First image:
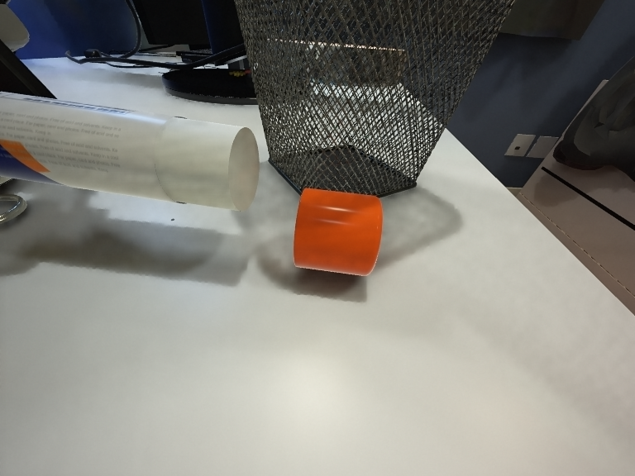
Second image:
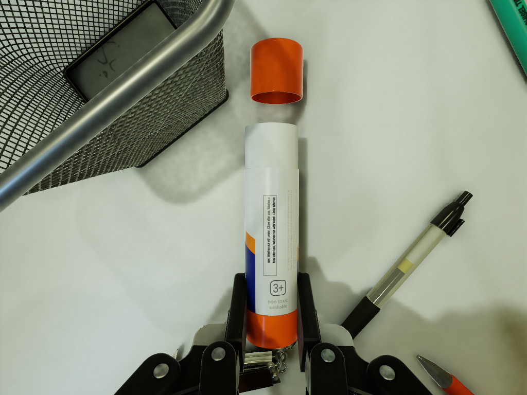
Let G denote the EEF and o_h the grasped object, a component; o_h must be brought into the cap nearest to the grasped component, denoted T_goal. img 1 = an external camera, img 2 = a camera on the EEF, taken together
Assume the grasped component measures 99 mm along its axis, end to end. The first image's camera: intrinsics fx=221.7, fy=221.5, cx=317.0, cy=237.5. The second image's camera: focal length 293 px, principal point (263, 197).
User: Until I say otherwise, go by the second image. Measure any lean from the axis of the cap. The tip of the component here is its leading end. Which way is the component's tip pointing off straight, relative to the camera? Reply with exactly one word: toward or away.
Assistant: away
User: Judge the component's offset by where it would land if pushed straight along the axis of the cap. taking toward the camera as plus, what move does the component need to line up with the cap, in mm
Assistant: -17.7 mm
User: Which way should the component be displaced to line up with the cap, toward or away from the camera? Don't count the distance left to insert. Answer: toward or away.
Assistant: away
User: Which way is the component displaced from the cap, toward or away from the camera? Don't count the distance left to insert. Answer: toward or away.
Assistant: toward
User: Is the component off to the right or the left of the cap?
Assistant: It's off to the left.
